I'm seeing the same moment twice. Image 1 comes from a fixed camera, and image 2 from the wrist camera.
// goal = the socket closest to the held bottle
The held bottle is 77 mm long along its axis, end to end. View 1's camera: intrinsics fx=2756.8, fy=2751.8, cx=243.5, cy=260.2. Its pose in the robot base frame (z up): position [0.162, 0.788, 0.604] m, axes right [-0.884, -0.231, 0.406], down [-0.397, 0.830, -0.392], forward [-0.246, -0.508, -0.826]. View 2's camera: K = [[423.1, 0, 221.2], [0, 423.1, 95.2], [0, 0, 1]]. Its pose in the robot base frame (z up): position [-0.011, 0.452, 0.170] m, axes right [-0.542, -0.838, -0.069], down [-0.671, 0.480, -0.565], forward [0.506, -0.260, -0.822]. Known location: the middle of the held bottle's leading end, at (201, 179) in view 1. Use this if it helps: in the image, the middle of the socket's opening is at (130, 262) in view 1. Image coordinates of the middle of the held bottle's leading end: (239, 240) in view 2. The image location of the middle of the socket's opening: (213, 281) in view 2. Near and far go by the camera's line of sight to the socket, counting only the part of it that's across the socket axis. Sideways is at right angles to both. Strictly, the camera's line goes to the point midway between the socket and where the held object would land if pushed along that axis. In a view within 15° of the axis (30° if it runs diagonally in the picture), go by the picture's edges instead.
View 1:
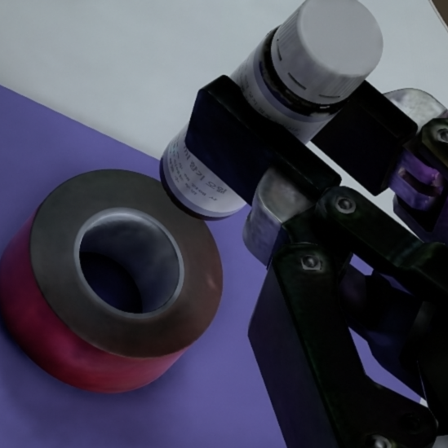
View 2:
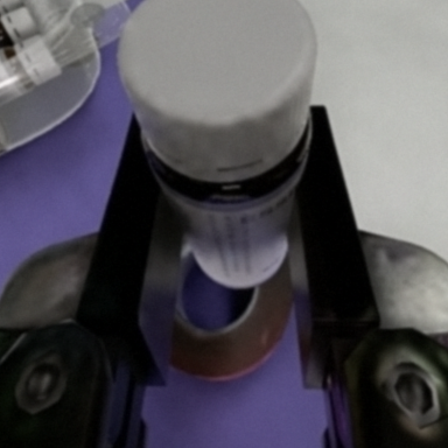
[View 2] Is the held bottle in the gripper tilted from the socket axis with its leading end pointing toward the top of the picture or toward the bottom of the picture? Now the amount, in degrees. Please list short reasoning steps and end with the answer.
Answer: Leading end at (239, 240)
50 mm back along its center line: (229, 151)
If it were straight, that would be at (229, 150)
The difference has a component of 0.9 px toward the bottom of the picture
At about 5.74 px/mm, that's 0.9 / 5.74 = 0.2 mm
Its top leans asin(0.2 / 50) = 0° that way
Answer: 0 degrees
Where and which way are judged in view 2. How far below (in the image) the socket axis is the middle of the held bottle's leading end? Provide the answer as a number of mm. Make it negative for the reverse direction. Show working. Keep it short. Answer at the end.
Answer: Leading end at (239, 240), socket at (213, 281)
Gap along the axis ≈ 33.1 mm
Pushed straight in, it lands at (243, 270)
Its miss has a component of 10.5 px toward the top of the picture
Scale that way ≈ 3.36 px/mm
Offset = 10.5 / 3.36 = 3.1 mm
Answer: -3.1
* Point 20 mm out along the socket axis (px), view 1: (161, 230)
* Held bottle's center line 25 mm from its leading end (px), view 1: (244, 134)
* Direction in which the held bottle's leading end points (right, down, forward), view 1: [-0.41, 0.39, 0.83]
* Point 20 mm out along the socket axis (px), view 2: (206, 266)
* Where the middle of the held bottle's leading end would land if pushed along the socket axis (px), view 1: (149, 234)
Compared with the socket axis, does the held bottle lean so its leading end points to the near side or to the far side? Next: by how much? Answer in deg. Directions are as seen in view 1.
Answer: 0 degrees
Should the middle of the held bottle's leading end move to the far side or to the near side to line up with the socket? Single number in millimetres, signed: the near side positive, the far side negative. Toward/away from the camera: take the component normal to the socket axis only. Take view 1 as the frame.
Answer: 10.1
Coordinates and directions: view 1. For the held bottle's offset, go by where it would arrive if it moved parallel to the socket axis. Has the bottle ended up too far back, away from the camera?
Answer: Yes
